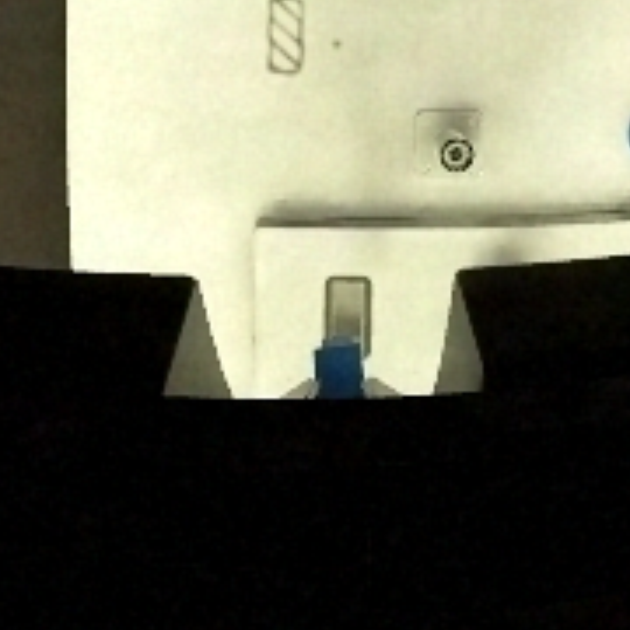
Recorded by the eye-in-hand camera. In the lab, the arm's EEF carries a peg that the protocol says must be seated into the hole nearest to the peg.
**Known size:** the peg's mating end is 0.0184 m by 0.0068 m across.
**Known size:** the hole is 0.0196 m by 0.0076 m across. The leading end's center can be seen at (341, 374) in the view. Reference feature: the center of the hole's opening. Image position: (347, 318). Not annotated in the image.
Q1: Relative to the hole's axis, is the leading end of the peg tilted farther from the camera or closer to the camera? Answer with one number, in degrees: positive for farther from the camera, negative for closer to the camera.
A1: 3.5
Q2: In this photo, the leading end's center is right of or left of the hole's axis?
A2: Left
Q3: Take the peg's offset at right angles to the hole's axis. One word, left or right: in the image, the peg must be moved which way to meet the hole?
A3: right
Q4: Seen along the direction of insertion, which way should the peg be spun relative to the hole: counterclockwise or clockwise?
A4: It should be spun clockwise.
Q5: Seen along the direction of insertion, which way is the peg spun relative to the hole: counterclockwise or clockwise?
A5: It's spun counterclockwise.
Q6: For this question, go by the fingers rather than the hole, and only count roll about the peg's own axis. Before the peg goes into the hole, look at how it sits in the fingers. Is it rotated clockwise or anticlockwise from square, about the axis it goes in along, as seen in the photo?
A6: It's rotated anticlockwise from square.
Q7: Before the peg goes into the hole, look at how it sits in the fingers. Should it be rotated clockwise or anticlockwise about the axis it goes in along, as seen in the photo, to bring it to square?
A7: It should be rotated clockwise.
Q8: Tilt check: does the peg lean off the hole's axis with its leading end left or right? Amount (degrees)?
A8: 1.0° left
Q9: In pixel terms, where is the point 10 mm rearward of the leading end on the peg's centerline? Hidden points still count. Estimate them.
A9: (342, 392)
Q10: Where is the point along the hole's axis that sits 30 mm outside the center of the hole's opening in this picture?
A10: (349, 366)
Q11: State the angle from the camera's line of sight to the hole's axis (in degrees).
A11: 21.8
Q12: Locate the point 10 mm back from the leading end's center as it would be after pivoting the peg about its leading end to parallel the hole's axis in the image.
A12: (342, 394)
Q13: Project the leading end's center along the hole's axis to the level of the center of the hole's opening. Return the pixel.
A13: (341, 318)
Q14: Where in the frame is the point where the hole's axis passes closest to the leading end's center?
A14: (349, 375)
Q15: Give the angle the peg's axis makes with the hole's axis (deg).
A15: 3.7
